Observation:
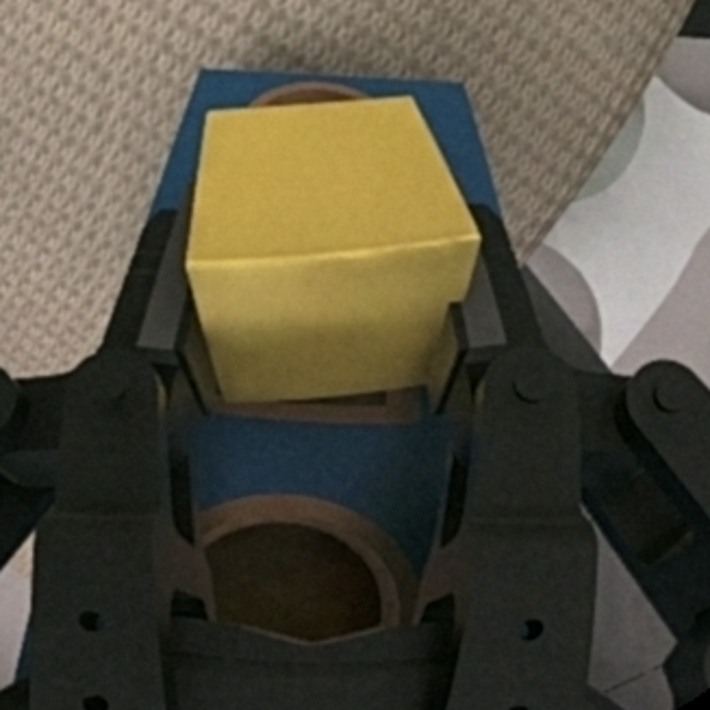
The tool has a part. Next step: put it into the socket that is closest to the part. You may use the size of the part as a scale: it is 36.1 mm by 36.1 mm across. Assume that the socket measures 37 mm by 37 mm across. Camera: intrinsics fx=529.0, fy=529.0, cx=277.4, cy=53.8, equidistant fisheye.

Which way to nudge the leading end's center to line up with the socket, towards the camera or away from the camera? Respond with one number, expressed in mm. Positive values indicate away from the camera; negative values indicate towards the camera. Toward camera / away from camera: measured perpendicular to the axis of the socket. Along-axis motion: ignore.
+2.6
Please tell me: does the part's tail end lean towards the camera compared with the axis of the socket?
no
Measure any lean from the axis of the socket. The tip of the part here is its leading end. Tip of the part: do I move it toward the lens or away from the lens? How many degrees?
Away from the lens, 7°
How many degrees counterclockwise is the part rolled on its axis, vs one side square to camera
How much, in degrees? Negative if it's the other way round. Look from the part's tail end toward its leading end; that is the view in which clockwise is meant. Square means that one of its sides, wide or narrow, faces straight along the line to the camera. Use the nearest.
+6
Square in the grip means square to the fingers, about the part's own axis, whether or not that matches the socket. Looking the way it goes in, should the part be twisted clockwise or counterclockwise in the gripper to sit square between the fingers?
It should be twisted clockwise in the gripper.
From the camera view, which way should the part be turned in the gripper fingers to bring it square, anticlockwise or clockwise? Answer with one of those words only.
clockwise
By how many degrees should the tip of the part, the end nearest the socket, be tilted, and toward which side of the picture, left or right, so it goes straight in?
5° to the left
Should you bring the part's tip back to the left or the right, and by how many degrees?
The left, 5°
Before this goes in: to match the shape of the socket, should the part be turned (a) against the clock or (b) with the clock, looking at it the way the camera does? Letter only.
b
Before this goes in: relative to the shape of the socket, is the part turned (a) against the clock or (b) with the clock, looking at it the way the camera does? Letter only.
a
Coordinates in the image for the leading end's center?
(323,315)
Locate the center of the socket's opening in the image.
(305,318)
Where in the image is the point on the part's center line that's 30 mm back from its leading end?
(322,197)
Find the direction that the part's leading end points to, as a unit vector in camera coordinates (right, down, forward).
[0.06, 0.90, 0.43]
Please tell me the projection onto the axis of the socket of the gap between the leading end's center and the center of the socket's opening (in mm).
6.8 mm
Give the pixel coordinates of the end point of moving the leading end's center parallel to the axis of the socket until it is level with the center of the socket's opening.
(320,331)
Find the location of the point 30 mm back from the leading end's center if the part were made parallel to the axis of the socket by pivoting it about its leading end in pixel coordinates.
(337,217)
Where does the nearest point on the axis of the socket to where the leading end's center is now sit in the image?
(307,302)
